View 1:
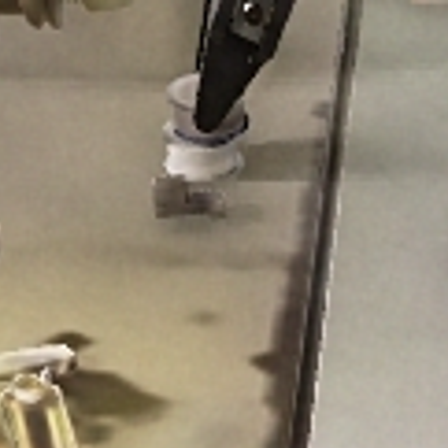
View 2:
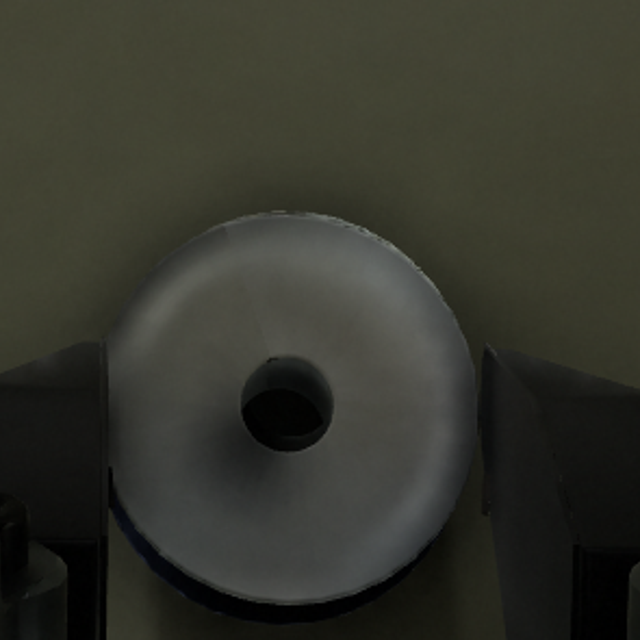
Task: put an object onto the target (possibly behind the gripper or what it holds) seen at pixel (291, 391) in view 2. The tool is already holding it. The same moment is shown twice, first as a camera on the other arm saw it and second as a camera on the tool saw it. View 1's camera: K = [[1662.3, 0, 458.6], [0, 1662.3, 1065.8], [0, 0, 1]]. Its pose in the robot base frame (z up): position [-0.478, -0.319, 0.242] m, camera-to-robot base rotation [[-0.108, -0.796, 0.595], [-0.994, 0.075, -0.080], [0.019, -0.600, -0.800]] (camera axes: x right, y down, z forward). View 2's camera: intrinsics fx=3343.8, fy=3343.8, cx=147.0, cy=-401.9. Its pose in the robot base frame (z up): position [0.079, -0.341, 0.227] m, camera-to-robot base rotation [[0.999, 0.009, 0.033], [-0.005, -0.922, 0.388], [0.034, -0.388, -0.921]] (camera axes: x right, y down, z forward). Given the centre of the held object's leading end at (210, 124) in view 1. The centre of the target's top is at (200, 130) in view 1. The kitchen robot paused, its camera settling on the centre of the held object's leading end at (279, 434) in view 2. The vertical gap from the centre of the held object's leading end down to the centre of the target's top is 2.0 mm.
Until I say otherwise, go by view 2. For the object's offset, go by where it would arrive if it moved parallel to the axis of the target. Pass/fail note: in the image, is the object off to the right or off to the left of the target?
Off to the left
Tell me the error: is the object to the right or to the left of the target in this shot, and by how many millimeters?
To the left, 1 millimeter
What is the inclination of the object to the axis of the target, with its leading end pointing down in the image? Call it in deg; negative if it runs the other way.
2
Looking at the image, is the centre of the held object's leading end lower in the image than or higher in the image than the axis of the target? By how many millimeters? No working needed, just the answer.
lower, 3 mm
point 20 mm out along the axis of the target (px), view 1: (194, 63)
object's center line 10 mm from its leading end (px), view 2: (287, 406)
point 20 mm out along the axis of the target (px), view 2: (314, 338)
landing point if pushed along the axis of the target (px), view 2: (277, 439)
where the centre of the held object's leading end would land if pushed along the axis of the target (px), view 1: (211, 131)
